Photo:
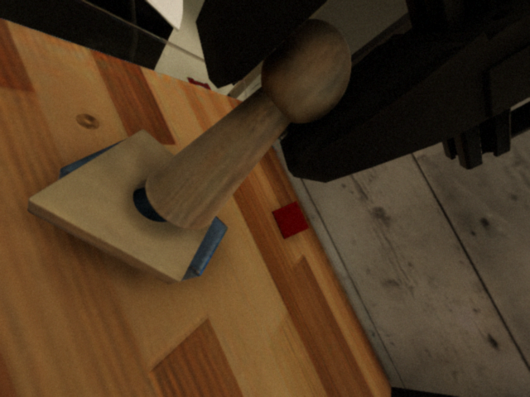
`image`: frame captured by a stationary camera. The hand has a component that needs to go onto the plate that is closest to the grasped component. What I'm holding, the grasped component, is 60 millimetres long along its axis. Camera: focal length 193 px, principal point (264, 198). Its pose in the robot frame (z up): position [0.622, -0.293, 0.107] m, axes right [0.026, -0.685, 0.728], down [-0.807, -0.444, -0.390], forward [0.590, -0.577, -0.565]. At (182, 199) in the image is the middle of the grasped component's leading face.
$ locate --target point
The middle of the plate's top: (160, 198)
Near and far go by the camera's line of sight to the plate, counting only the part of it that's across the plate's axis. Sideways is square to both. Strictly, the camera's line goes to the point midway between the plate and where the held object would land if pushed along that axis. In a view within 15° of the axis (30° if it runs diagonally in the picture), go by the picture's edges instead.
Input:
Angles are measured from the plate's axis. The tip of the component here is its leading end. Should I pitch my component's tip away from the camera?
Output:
Yes.
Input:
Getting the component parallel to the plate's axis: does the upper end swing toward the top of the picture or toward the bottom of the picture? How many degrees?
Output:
down, 4°
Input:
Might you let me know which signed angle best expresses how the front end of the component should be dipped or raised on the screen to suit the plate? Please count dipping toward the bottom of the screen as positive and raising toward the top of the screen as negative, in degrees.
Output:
-4°
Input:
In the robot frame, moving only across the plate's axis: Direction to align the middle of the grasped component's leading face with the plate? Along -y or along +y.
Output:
+y
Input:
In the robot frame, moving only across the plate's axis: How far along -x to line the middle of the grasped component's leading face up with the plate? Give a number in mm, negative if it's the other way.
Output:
-4.5
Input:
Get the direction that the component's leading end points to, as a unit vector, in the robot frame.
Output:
[-0.26, 0.03, -0.97]
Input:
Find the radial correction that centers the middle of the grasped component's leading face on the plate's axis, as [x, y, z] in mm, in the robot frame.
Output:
[4.5, 3.7, 0.0]
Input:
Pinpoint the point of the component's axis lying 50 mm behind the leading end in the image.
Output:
(303, 78)
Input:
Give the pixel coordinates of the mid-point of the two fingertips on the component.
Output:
(260, 118)
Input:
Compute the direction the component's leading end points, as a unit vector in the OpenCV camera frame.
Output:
[-0.73, 0.57, 0.38]
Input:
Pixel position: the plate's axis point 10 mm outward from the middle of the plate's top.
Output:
(172, 187)
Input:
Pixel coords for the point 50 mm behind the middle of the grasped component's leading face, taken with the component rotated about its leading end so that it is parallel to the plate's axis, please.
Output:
(313, 95)
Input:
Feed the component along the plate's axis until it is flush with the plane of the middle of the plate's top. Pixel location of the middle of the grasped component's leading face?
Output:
(165, 212)
